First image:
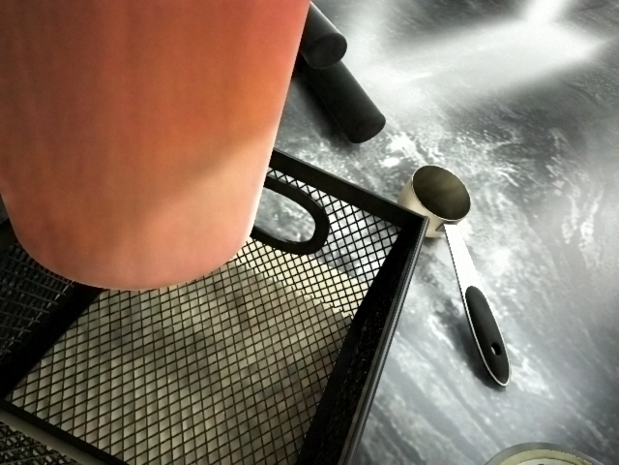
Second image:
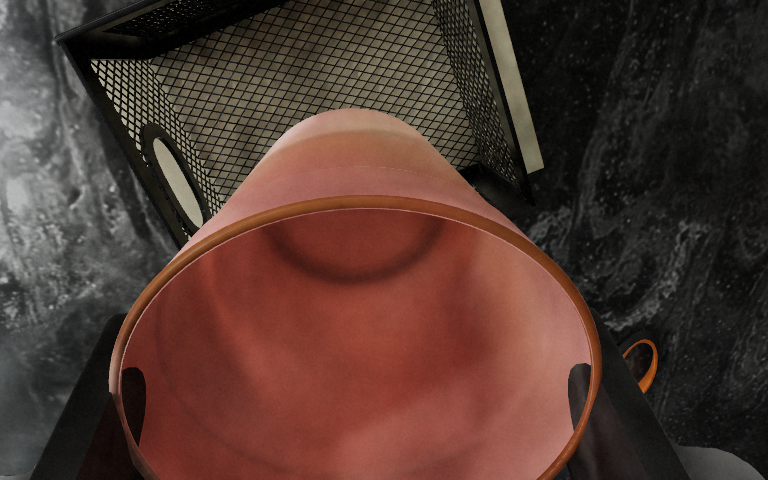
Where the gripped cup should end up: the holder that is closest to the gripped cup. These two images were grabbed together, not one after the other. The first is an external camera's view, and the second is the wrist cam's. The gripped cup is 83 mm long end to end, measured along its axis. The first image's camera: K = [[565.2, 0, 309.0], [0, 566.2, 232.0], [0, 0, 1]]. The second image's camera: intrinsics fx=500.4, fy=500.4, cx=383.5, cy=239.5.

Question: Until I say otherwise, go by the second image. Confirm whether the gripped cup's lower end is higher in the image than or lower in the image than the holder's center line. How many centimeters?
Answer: 2.0 cm lower

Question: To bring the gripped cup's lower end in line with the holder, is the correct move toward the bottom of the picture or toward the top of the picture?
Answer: up

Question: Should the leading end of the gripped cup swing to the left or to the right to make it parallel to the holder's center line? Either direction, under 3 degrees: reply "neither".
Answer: neither

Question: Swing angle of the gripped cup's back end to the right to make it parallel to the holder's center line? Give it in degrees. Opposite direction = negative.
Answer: 1

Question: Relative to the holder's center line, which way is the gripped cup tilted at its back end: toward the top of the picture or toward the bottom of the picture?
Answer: down

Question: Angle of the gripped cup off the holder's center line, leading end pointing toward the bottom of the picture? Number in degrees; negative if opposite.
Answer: -9

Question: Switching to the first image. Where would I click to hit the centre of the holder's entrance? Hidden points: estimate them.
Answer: (216, 262)

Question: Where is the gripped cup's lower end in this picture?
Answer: (140, 216)

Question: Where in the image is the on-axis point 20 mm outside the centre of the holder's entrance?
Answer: (229, 206)

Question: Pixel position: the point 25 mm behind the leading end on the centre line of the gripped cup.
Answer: (137, 127)

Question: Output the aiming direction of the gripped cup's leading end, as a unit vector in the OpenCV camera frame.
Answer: [-0.16, 0.78, 0.61]

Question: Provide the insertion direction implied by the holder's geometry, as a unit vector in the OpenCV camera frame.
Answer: [-0.26, 0.68, 0.68]

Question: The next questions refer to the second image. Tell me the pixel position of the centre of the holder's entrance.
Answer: (320, 132)

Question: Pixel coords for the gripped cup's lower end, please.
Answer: (353, 201)

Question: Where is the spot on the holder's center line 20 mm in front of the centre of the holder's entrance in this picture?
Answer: (317, 142)

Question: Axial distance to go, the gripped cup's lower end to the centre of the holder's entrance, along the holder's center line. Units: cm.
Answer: 0.5 cm

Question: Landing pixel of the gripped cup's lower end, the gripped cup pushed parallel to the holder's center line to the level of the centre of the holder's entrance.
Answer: (352, 197)

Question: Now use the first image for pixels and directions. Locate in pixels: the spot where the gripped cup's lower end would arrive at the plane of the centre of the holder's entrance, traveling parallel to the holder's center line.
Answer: (139, 229)

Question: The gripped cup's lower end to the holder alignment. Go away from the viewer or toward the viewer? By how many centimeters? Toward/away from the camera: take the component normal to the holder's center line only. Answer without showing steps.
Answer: 0.7 cm toward

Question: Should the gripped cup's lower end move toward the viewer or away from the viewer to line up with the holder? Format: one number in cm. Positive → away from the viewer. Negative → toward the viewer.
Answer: -0.7
